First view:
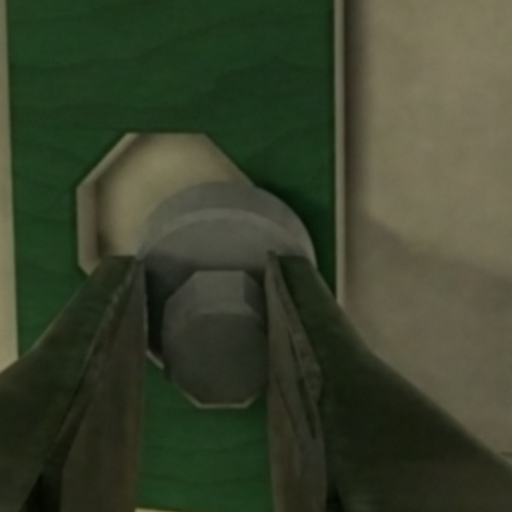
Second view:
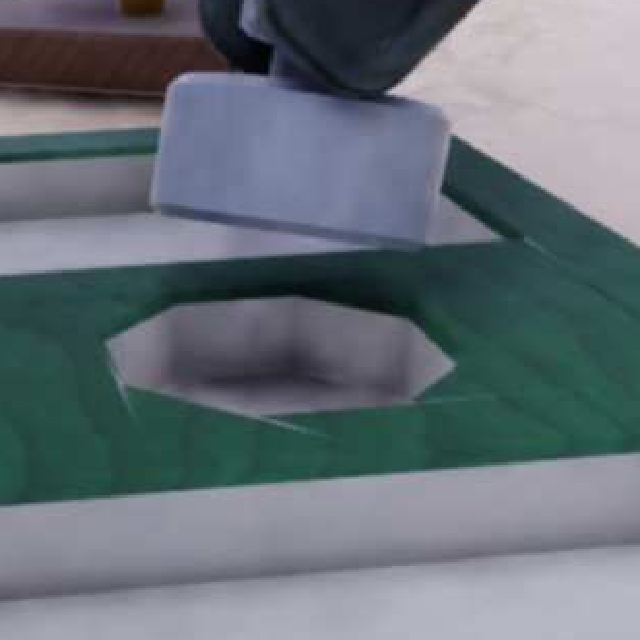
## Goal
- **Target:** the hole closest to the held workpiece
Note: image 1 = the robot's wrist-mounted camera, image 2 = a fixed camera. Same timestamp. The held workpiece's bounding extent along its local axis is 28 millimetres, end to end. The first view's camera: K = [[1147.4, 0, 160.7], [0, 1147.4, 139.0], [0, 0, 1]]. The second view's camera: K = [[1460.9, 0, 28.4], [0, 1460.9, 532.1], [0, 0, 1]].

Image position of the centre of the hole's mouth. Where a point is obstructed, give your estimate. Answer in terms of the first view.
(165, 230)
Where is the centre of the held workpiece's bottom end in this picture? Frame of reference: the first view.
(222, 265)
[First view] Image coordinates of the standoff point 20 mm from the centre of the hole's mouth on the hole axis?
(121, 256)
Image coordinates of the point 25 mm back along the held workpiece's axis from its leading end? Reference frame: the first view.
(221, 347)
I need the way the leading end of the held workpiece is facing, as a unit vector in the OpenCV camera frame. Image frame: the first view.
[0.06, -0.30, 0.95]
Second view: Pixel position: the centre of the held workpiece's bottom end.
(285, 233)
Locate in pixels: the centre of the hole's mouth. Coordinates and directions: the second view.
(276, 342)
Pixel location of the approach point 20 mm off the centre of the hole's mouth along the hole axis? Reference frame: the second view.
(287, 114)
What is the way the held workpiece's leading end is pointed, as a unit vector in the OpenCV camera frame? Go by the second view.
[-0.14, 0.96, 0.22]
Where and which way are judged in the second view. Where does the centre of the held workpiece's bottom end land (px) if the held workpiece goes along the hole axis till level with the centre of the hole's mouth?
(282, 301)
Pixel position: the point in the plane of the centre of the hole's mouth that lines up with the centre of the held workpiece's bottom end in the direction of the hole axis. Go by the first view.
(233, 256)
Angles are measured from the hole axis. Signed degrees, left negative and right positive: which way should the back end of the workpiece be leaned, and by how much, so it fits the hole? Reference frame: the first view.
-14°
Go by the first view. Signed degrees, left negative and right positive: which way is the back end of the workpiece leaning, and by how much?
+14°
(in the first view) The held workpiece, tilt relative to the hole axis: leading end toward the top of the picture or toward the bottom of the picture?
up
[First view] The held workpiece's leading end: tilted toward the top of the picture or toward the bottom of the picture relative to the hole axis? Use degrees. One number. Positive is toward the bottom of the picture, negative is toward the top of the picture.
-11
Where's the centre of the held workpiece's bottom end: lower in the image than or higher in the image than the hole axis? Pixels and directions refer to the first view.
lower
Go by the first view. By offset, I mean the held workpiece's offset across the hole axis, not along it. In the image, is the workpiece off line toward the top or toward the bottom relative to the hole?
Toward the bottom
